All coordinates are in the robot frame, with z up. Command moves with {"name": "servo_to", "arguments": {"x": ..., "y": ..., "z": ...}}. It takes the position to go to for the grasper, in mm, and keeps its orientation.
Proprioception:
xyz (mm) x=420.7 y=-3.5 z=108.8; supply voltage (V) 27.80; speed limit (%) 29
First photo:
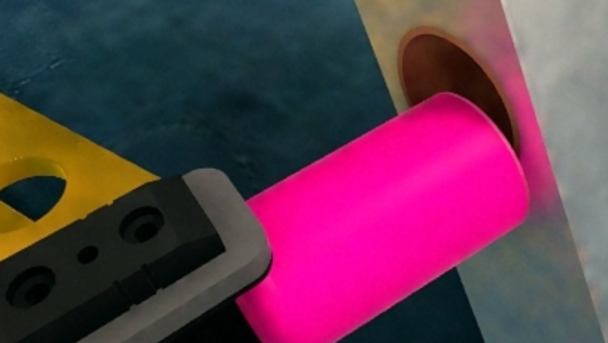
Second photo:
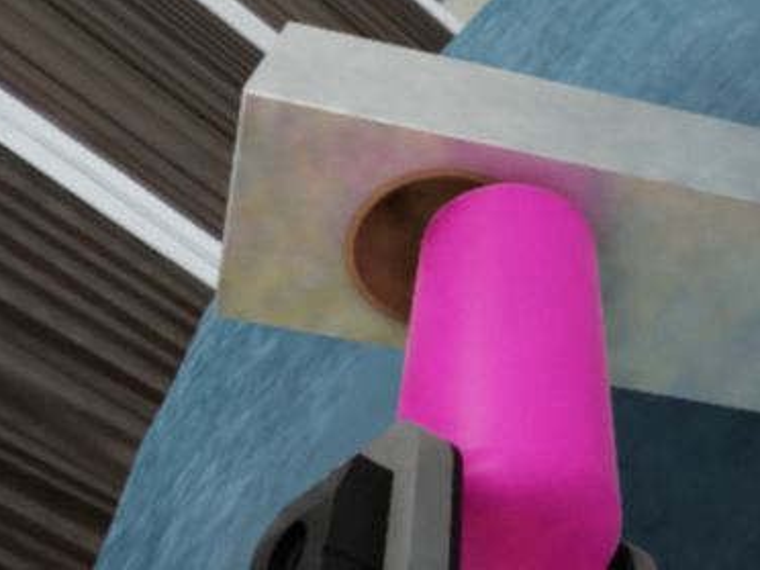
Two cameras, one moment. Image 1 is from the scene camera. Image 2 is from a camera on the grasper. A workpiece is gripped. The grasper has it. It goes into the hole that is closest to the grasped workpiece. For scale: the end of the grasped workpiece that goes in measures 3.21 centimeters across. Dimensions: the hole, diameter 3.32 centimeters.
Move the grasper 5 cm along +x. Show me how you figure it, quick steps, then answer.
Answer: Now at x=420.7 y=-3.5 z=108.8
Move by x=50.0 y=0.0 z=0.0
x: 420.7 + 50.0 = 470.7
y: -3.5 + 0.0 = -3.5
z: 108.8 + 0.0 = 108.8
=> {"name": "servo_to", "arguments": {"x": 470.7, "y": -3.5, "z": 108.8}}
